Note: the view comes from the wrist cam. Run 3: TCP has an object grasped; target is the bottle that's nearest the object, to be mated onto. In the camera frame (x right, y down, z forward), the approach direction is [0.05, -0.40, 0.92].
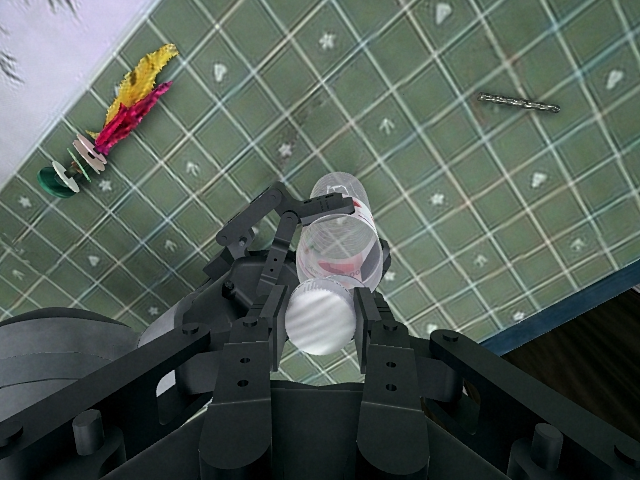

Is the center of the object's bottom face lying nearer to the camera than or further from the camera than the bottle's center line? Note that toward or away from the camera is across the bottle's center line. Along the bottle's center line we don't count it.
Nearer

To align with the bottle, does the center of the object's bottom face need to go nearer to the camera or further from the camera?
Further

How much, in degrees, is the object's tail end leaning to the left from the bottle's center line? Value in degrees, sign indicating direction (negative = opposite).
-1

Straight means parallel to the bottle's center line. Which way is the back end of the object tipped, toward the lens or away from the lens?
Toward the lens

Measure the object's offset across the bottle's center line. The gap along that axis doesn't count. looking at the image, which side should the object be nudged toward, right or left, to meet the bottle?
right

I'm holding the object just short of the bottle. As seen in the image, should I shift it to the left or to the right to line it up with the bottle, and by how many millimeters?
To the right, 9.3 mm
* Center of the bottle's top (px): [339, 302]
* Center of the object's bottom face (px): [321, 308]
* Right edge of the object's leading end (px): [354, 309]
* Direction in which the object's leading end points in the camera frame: [0.03, -0.20, 0.98]
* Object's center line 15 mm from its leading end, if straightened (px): [319, 328]
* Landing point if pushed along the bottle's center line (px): [322, 283]
